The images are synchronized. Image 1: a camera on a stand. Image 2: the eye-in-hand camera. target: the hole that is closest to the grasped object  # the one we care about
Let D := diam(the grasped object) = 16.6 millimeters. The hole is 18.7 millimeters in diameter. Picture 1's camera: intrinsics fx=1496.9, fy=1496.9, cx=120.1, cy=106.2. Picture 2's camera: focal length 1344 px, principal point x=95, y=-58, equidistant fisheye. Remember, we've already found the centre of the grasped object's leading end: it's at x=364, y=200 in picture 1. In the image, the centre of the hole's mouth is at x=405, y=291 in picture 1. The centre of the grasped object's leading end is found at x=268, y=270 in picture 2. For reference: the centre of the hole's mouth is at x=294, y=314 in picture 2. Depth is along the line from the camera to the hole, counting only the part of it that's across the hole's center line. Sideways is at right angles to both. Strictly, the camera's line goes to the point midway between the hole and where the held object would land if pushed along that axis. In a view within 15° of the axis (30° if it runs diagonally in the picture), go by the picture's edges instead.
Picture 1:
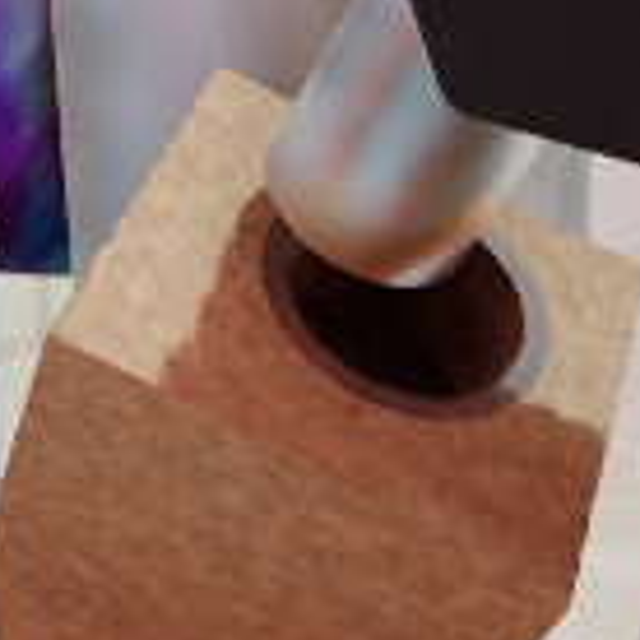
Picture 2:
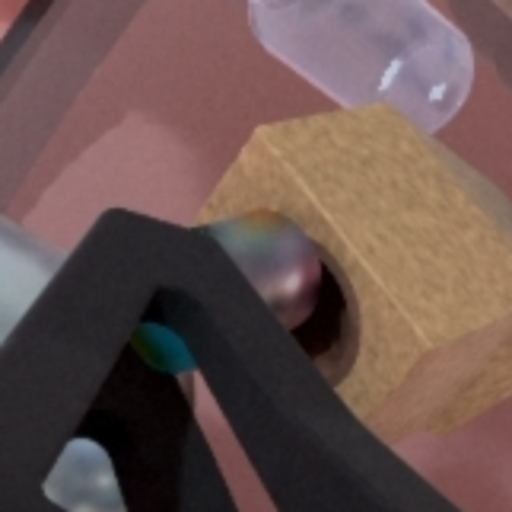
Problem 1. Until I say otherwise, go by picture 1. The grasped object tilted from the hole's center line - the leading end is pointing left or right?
Left
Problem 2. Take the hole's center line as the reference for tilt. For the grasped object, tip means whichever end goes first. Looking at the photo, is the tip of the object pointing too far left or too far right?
It's pointing too far left.
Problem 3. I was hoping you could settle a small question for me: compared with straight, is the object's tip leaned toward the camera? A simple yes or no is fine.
Yes
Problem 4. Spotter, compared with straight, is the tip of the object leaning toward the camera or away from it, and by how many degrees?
Toward the camera, 6°
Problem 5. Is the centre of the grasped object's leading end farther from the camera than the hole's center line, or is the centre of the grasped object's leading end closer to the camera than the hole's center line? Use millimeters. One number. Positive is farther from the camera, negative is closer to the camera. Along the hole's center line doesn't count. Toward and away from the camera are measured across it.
+3
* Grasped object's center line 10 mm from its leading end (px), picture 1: x=425, y=108
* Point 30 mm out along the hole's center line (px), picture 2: x=126, y=369
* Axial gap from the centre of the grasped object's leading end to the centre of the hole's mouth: 3 mm
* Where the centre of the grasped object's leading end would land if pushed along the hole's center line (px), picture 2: x=284, y=266
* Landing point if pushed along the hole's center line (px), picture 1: x=351, y=227
